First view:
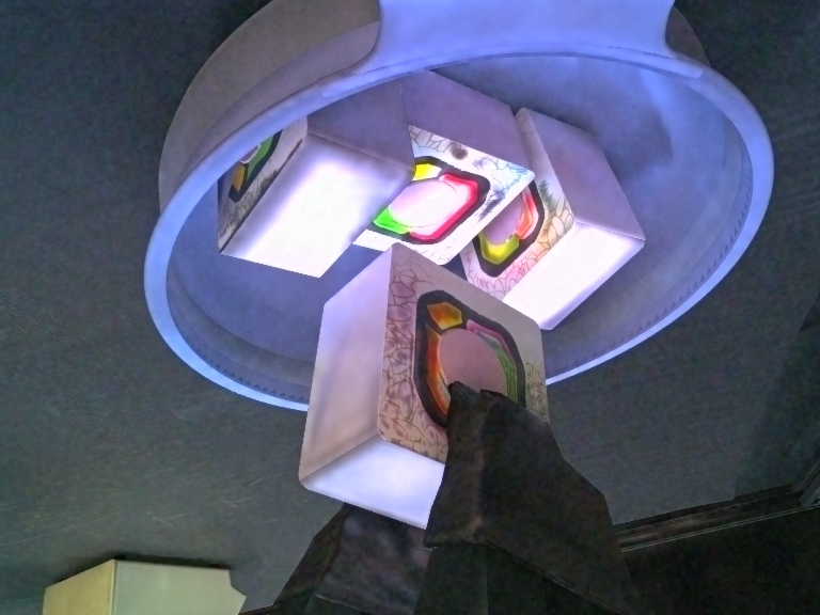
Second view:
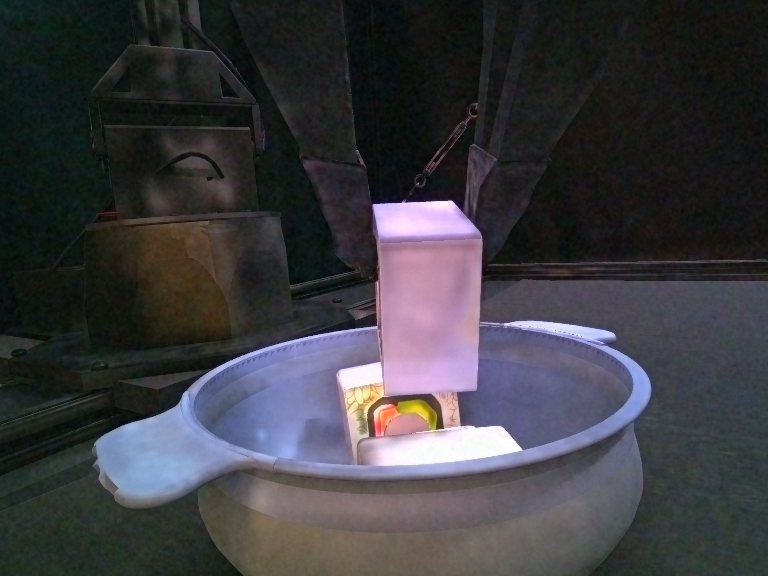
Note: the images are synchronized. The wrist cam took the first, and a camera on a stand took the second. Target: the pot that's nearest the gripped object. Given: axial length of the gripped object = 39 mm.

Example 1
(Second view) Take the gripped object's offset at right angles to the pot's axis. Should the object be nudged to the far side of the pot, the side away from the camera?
Yes

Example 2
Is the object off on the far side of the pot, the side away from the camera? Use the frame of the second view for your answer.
No

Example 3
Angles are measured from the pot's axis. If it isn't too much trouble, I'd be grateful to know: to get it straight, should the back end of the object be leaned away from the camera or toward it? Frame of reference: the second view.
Away

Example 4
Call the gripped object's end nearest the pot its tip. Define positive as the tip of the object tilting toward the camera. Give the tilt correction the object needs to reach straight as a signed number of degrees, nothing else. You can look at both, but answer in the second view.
13

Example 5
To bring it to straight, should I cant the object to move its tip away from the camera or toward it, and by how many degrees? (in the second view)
Tip toward the camera, 13°

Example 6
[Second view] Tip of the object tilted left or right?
Left

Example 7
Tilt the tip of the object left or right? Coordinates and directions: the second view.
Right

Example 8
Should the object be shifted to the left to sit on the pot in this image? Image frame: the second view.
Yes

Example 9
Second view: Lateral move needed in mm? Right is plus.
-4 mm

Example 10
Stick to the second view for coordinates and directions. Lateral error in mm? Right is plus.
4 mm
